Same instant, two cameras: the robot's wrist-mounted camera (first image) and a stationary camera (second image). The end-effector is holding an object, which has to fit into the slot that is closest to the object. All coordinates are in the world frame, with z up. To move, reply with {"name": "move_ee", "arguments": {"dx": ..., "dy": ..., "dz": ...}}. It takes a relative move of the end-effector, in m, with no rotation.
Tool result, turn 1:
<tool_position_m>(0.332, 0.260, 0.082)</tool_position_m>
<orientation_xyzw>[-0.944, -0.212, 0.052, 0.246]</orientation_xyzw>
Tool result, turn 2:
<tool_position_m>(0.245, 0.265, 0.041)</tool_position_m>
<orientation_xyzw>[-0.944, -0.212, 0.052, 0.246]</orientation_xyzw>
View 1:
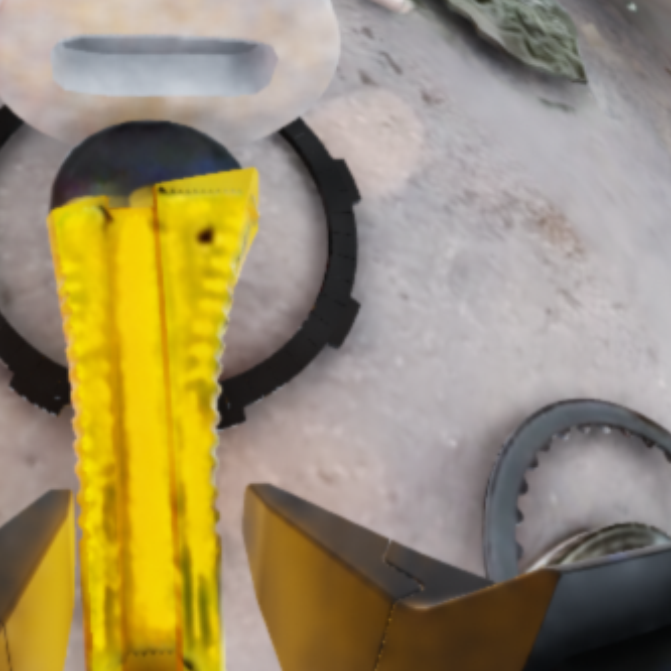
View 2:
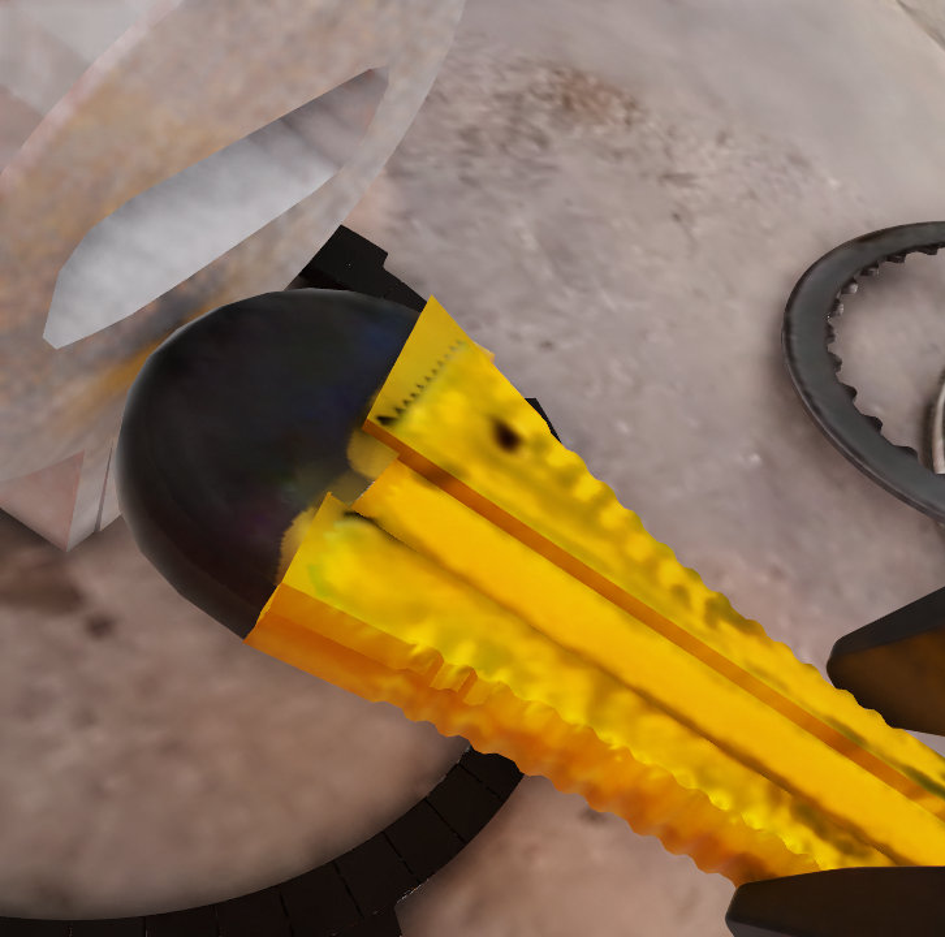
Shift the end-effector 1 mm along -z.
{"name": "move_ee", "arguments": {"dx": 0.000, "dy": 0.000, "dz": -0.001}}

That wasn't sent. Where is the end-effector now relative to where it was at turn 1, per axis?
(-0.087, 0.005, -0.041)

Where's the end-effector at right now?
(0.245, 0.265, 0.041)
